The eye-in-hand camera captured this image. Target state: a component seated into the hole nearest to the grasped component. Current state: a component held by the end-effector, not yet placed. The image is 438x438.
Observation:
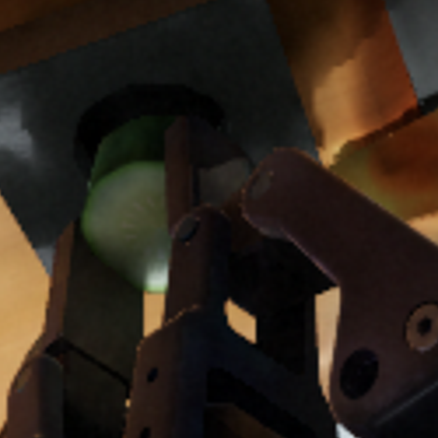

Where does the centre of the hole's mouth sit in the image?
[152, 146]
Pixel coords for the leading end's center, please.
[163, 178]
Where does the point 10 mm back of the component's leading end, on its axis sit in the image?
[161, 202]
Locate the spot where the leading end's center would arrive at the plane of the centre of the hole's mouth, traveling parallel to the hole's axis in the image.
[160, 160]
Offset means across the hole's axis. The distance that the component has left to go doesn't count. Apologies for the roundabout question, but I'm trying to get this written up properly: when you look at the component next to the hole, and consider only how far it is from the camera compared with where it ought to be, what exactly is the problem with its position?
It's too far from the camera
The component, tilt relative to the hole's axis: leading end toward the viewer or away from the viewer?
Away
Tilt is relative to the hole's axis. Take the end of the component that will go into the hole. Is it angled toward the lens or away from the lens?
Away from the lens
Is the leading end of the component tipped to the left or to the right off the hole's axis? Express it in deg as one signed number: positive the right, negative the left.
8
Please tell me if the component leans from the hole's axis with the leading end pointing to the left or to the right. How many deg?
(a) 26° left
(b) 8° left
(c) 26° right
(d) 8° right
d
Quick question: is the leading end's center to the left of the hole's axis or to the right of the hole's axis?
Right
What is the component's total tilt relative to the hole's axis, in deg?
13
